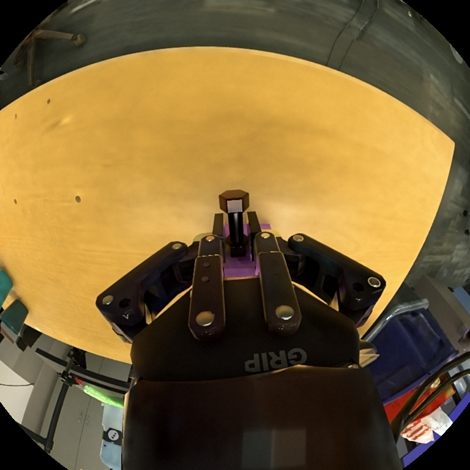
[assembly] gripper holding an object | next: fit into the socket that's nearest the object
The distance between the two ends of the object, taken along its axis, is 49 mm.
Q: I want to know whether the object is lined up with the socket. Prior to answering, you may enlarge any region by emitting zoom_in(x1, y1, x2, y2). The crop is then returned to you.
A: zoom_in(180, 160, 310, 290)
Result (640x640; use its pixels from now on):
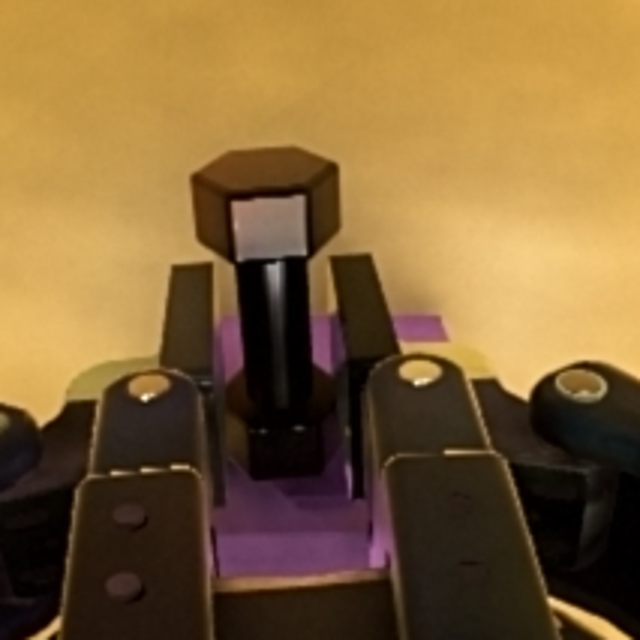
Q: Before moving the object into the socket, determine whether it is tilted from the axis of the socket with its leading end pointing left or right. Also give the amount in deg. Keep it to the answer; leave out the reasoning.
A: 4° right
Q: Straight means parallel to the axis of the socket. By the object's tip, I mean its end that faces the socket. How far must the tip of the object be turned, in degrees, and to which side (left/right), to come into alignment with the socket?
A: 4 degrees, left
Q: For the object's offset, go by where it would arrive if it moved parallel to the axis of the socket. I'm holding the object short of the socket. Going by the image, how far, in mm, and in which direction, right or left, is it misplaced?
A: 9 mm, left
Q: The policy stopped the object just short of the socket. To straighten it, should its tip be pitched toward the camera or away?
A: Its tip should be pitched toward the camera.
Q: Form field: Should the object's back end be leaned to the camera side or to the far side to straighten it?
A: The back end should be leaned 2° to the far side.
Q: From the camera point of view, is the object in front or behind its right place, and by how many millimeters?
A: Behind, 1 mm
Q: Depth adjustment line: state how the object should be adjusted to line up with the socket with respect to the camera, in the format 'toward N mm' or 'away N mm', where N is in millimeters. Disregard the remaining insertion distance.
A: toward 1 mm
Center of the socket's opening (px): (336, 463)
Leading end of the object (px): (284, 449)
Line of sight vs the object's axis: 54°
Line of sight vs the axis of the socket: 55°
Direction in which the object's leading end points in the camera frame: [0.06, 0.85, 0.52]
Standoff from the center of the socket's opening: 1 mm
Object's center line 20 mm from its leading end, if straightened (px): (286, 342)
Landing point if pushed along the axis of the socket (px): (284, 456)
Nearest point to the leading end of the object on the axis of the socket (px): (337, 456)
